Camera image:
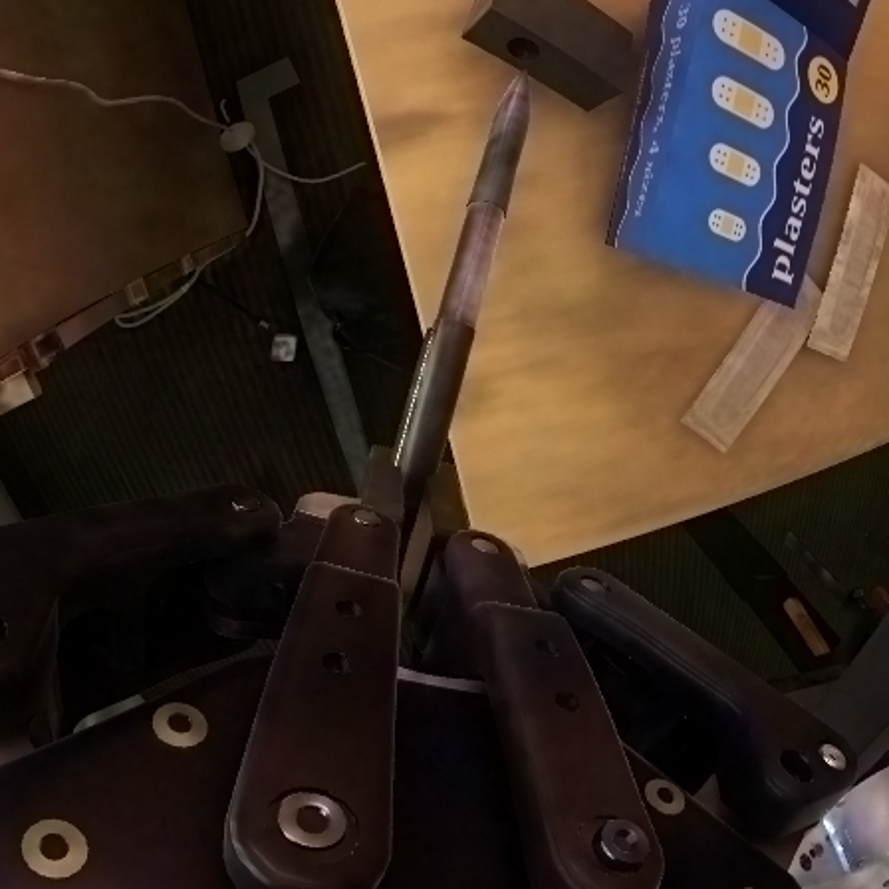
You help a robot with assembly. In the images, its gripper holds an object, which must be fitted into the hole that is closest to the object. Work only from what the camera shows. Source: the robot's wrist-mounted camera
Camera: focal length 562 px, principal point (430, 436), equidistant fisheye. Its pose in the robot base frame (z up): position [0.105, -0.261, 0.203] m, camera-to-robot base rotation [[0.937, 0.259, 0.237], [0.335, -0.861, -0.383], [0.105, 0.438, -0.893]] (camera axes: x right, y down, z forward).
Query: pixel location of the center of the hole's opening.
(523, 49)
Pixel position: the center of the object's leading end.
(525, 71)
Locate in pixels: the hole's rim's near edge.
(526, 38)
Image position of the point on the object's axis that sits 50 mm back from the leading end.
(486, 209)
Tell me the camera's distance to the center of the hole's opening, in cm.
17.8 cm
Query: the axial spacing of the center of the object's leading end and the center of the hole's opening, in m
0.009 m
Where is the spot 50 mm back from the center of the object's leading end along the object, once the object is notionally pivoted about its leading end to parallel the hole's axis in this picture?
(486, 214)
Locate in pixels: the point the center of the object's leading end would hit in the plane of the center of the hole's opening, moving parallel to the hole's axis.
(530, 51)
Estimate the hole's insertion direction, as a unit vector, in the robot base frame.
[0.00, 0.90, -0.43]
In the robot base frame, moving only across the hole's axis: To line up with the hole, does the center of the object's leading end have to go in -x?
Yes
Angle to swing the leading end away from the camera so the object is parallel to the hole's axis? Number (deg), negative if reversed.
-3
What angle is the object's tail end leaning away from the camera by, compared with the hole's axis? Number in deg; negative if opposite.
-3
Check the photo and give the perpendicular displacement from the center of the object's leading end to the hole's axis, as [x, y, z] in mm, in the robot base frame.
[-2.1, -0.2, -0.3]
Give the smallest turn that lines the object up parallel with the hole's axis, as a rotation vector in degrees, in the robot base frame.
[3, 0, 1]
